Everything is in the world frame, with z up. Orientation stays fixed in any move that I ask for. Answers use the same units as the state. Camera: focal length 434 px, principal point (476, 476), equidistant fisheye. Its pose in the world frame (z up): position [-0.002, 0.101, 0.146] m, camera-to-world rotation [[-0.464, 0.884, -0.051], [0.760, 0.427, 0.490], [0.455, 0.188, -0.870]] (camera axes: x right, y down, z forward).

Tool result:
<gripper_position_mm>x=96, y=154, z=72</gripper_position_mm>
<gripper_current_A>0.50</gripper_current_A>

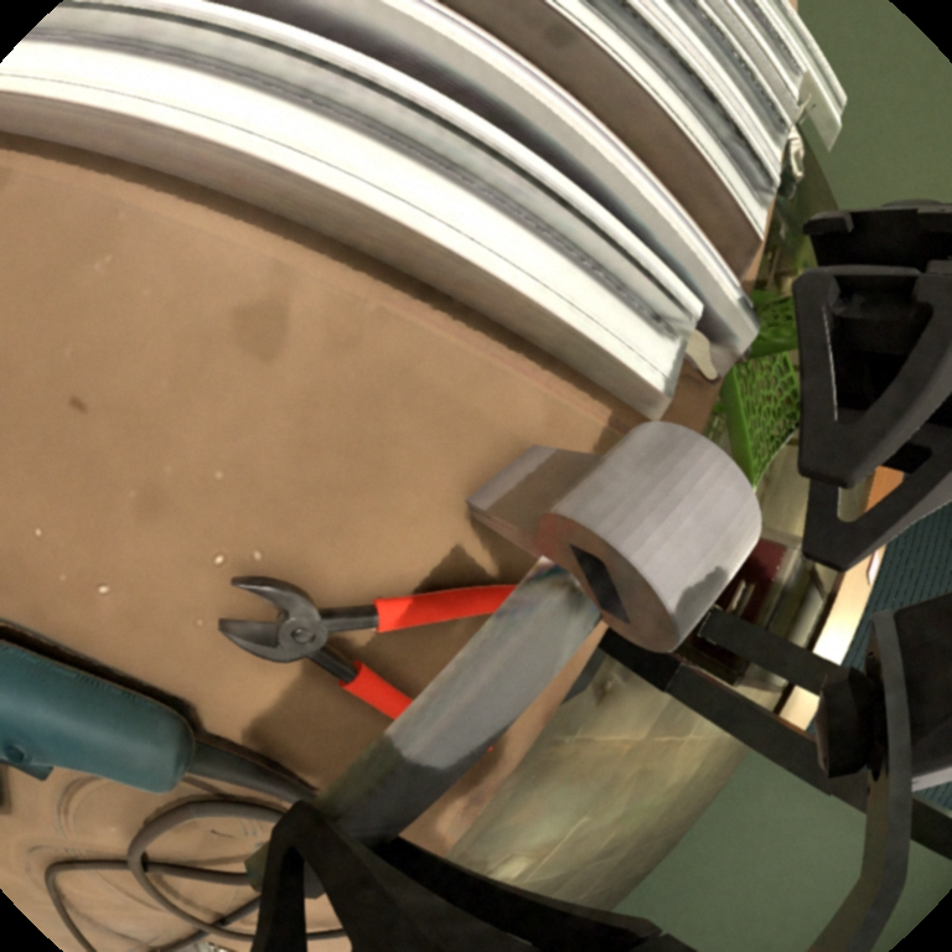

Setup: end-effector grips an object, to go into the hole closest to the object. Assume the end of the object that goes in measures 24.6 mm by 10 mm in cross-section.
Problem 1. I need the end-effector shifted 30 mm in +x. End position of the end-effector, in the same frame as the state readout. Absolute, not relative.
x=126, y=154, z=72

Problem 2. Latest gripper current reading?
0.50 A

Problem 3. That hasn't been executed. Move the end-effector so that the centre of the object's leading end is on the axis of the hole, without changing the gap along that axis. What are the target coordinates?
x=98, y=158, z=74
